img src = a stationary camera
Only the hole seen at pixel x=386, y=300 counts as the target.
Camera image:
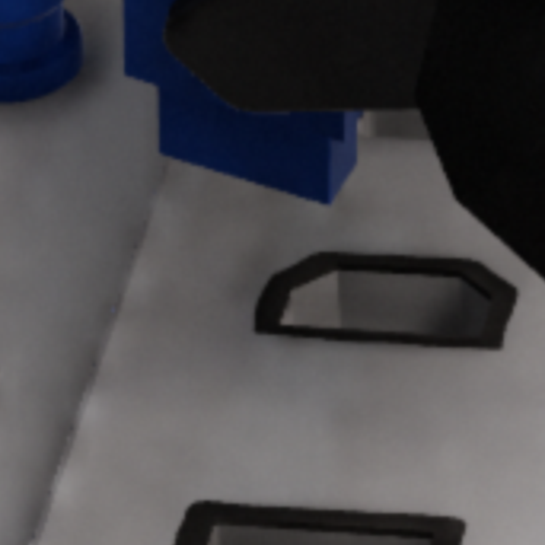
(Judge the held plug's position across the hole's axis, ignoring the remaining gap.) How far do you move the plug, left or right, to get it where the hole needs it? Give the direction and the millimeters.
10 mm right

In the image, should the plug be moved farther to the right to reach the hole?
Yes

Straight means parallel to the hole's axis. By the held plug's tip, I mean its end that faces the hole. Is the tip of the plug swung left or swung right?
It's swung left.

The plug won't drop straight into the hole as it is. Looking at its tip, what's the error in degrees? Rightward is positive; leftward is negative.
-3.2°

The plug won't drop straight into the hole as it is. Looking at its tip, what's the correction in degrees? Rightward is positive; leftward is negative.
+3.2°

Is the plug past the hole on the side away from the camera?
Yes

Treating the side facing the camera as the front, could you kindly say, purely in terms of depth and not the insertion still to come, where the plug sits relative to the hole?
Behind it

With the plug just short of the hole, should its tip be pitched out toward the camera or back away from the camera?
Out toward the camera

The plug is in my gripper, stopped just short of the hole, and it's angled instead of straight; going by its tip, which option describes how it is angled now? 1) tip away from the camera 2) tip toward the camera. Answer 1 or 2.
1
